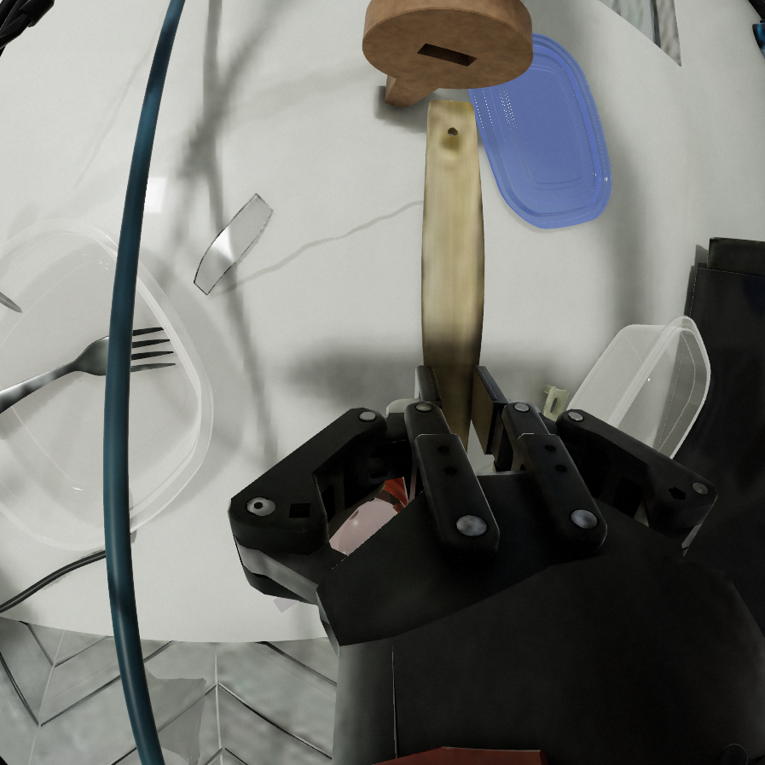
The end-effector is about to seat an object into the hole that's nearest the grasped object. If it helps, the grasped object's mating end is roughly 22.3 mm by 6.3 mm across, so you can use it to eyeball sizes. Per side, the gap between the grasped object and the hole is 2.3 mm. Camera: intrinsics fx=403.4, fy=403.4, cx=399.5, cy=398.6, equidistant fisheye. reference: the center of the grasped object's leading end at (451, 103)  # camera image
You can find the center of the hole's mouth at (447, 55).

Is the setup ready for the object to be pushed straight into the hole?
No. Tilt the object's back end 11.0° away from the camera, pivoting on its leading end. Roll it 16.9° clockwise, as seen from its back end. Move the object 2.8 mm left and 8.4 mm toward the camera. Then push it straight in.
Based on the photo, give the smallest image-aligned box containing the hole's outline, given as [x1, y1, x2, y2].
[416, 43, 478, 66]
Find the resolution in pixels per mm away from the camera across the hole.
1.0
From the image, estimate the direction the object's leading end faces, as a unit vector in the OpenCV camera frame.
[0.06, -0.99, -0.11]
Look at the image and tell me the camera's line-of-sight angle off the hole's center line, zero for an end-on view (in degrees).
58.3°
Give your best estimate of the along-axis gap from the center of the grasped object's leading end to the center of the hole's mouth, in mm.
24.1 mm
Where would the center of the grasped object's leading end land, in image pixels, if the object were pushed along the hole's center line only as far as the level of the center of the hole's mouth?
(452, 63)
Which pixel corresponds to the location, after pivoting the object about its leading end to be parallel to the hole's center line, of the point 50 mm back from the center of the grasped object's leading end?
(446, 197)
